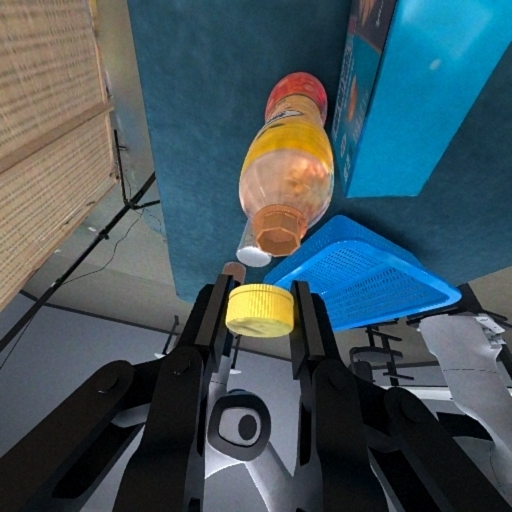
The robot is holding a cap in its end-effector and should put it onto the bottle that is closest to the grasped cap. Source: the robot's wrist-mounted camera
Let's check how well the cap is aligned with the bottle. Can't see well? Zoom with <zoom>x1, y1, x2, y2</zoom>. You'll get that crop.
<zoom>190, 200, 360, 370</zoom>
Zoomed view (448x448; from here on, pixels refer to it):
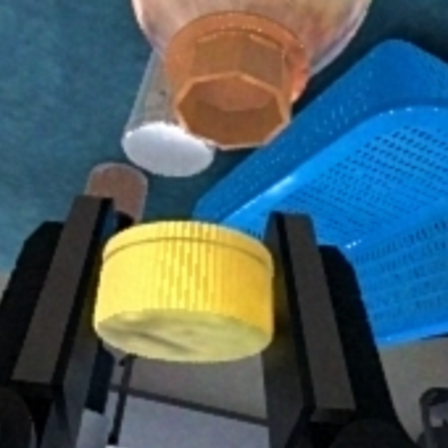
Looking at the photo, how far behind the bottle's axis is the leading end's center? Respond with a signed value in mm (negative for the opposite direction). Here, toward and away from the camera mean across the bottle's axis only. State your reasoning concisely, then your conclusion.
Leading end at (187, 260), bottle at (229, 114)
Gap along the axis ≈ 30.8 mm
Pushed straight on, it lands at (206, 129)
Its miss has a component of 18.3 px away from the viewer
Scale that way ≈ 3.0 px/mm
Offset = 18.3 / 3.0 = 6.1 mm
Final answer: 6.1
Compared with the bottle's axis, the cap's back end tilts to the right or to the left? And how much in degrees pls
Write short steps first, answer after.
Leading end at (187, 260)
10 mm back along its center line: (184, 315)
If it were straight, that would be at (179, 315)
The difference has a component of 5.0 px to the right
At about 5.89 px/mm, that's 5.0 / 5.89 = 0.8 mm
Its back end leans asin(0.8 / 10) = 5° that way, so its leading end points to the left
Final answer: right, 5°
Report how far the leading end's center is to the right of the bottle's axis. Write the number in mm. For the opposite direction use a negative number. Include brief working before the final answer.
Leading end at (187, 260), bottle at (229, 114)
Gap along the axis ≈ 30.8 mm
Pushed straight on, it lands at (206, 129)
Its miss has a component of 20.6 px to the left
Scale that way ≈ 4.72 px/mm
Offset = 20.6 / 4.72 = 4.4 mm
Final answer: -4.4
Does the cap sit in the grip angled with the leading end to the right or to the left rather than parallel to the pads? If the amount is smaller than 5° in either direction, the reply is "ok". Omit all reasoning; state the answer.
ok
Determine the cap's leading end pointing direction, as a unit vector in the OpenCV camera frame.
[0.07, -0.80, 0.59]
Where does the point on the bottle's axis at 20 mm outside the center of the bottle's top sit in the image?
(220, 196)
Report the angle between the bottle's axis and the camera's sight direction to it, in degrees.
49°
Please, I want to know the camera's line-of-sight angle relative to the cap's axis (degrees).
66°
